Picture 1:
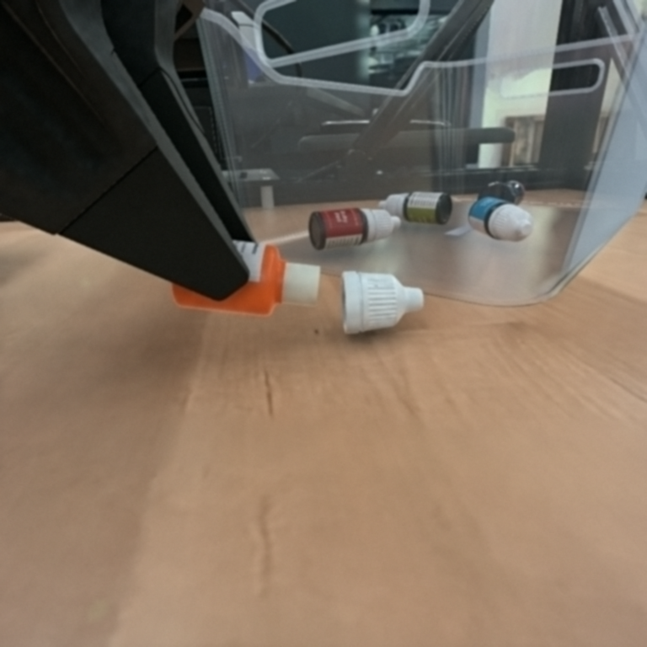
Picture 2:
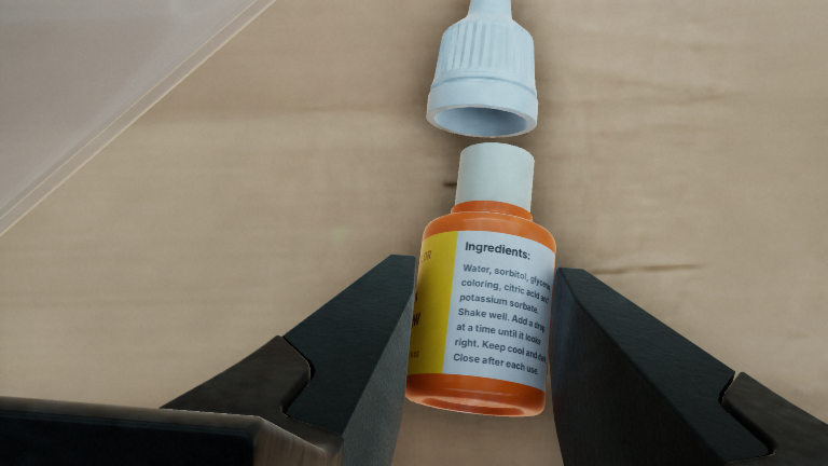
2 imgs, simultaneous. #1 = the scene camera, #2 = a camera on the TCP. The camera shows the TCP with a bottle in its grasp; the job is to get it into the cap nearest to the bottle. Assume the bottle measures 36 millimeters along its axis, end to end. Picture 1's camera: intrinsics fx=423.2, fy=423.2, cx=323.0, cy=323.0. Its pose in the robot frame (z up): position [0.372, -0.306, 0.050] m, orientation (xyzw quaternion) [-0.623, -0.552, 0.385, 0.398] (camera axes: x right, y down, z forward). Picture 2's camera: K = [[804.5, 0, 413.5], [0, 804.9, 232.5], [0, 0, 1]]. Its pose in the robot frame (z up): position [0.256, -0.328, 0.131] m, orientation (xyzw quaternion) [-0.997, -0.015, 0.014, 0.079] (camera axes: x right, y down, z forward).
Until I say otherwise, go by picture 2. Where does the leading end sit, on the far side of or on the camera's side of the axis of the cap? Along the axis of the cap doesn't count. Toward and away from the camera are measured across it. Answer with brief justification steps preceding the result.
Picture 2: leading end at (497, 158), cap at (481, 122)
Picture 1: leading end at (317, 286), cap at (343, 302)
Let g be the gap along the axis, d the offset away from picture 2's camera, and s the offset to the right in picture 2
s ≈ 2.8 mm
In picture 2 it looks 5.1 mm out along the axis: 0.96 g + 0.29 d = 5.1
In picture 1 it looks -4.7 mm across the axis (down is positive): 0.95 d + 0.3 s = -4.7
Solving: g = 7.1 mm, d = -5.8 mm
Answer: Camera's side
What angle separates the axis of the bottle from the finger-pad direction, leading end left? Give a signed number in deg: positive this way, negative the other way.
-3
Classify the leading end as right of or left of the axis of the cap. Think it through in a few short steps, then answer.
Leading end at (497, 158), cap at (481, 122)
Gap along the axis ≈ 7.1 mm
Pushed straight in, it lands at (500, 111)
Its miss has a component of 18.7 px right
Scale that way ≈ 6.63 px/mm
Offset = 18.7 / 6.63 = 2.8 mm
Answer: Right
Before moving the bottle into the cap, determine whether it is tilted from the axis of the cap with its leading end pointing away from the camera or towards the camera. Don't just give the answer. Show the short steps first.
If it were straight, the bottle would be seen about 75° from end-on
It's seen about 66° from end-on
Its tail end leans 75 - 66 = 9° towards the camera, so its leading end points away from the camera
Answer: Away
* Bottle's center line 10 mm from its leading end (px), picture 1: (280, 282)
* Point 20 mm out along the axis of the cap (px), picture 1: (271, 306)
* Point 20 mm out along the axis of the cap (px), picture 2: (470, 249)
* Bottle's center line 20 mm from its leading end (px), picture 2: (484, 290)
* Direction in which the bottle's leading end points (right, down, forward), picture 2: [0.12, -0.94, 0.31]
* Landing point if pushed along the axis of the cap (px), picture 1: (344, 285)
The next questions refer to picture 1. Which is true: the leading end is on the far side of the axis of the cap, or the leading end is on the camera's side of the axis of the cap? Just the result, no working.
Camera's side
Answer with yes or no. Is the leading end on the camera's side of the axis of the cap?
Yes
